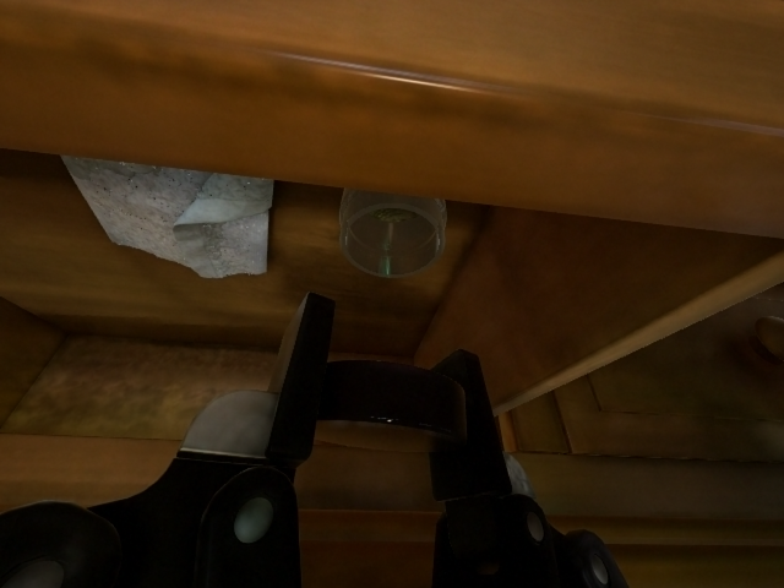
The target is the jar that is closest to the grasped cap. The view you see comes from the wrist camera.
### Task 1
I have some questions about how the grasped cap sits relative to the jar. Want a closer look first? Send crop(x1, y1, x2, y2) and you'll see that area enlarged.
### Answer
crop(200, 100, 620, 520)
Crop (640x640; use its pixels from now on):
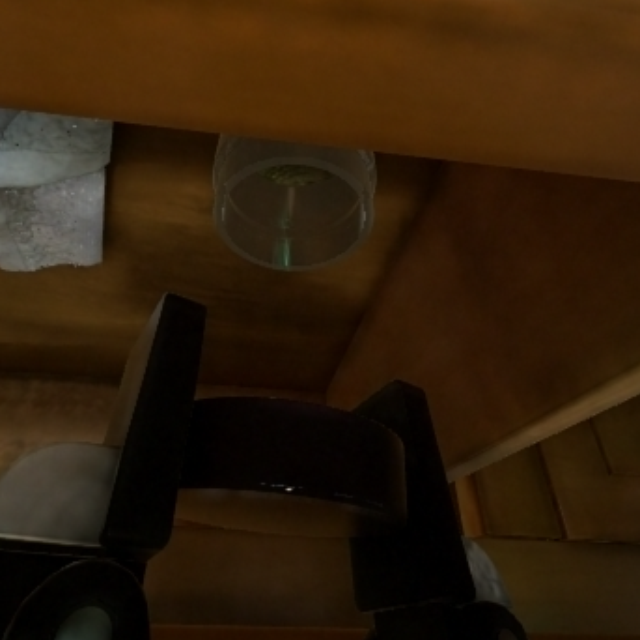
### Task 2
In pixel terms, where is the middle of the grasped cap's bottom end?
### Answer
(277, 443)
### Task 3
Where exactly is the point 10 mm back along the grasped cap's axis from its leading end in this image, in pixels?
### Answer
(271, 504)
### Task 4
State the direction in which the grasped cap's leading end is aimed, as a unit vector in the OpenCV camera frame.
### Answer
[0.08, -0.82, 0.57]
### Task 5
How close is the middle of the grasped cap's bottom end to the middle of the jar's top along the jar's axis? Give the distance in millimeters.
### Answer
51.2 mm
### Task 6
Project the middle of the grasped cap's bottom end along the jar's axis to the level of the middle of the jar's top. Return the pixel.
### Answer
(286, 233)
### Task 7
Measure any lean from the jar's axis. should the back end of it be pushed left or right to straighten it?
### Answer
right
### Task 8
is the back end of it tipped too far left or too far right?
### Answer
left
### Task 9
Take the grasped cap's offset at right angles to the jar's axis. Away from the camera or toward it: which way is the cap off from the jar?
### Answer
away
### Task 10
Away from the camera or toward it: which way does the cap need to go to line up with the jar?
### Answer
toward
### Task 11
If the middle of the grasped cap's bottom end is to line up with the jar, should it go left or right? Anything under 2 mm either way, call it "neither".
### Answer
neither
